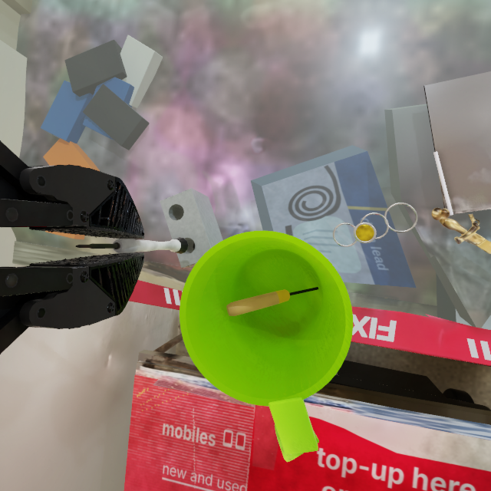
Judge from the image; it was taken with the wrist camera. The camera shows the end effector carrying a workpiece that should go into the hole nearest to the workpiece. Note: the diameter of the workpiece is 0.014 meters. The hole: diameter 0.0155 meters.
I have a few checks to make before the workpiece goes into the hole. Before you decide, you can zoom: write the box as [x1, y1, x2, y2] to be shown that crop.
[140, 200, 240, 300]
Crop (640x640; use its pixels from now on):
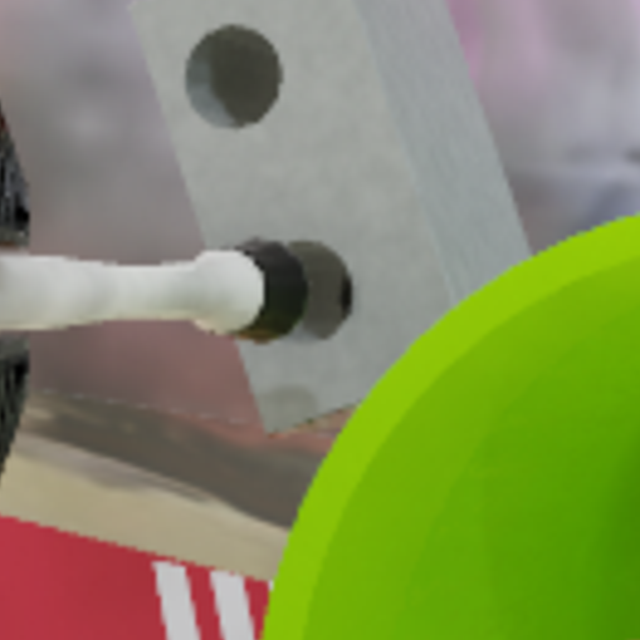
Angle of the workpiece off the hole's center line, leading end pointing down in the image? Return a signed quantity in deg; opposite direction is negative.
-1
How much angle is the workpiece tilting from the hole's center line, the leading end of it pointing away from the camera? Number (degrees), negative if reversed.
1
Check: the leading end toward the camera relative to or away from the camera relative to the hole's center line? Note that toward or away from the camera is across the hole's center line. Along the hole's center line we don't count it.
toward
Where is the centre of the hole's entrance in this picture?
(303,292)
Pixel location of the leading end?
(262,290)
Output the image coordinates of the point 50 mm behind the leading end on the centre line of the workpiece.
(91,292)
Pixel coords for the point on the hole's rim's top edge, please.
(305,239)
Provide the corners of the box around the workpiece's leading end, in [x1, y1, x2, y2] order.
[213, 238, 312, 343]
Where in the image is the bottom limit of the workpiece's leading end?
(261,343)
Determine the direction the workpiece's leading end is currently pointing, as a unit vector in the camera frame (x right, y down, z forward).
[0.18, 0.00, 0.98]
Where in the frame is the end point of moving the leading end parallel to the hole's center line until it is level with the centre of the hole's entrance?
(331,293)
